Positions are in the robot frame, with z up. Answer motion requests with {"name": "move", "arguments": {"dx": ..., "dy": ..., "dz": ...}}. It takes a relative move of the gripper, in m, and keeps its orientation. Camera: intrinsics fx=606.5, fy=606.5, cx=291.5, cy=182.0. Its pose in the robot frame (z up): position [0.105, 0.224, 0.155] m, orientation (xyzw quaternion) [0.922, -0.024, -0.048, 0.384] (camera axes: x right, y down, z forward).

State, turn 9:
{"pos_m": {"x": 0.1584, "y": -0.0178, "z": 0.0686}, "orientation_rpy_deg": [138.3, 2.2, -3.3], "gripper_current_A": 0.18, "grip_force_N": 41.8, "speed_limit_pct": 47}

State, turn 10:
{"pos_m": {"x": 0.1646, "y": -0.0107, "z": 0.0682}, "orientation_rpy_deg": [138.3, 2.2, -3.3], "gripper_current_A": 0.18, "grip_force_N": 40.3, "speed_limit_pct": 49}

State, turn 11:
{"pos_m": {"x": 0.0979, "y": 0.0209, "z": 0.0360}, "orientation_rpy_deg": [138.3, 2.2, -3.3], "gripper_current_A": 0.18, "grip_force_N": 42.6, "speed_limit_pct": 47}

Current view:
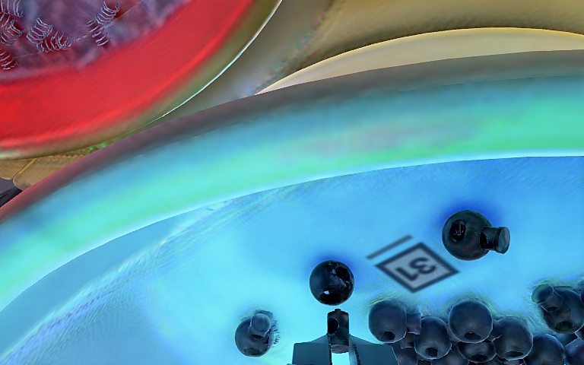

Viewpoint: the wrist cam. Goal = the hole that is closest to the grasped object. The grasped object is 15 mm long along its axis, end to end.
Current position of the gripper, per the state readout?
{"x": 0.0979, "y": 0.0209, "z": 0.0360}
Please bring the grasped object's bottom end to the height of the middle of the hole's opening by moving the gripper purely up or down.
{"name": "move", "arguments": {"dx": 0.0000, "dy": 0.0000, "dz": -0.0075}}
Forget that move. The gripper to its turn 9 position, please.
{"name": "move", "arguments": {"dx": 0.0605, "dy": -0.0387, "dz": 0.0326}}
